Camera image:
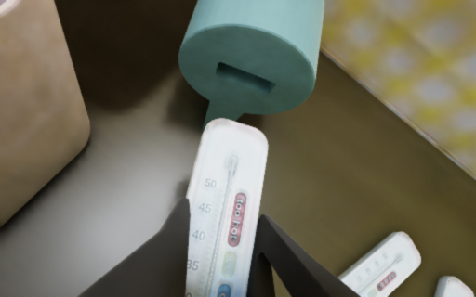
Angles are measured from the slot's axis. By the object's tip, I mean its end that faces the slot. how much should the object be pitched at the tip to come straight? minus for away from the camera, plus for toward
+2°

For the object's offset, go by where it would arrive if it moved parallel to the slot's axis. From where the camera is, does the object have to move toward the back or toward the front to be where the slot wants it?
back

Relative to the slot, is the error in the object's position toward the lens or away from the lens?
Toward the lens

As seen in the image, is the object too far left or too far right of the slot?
Too far right
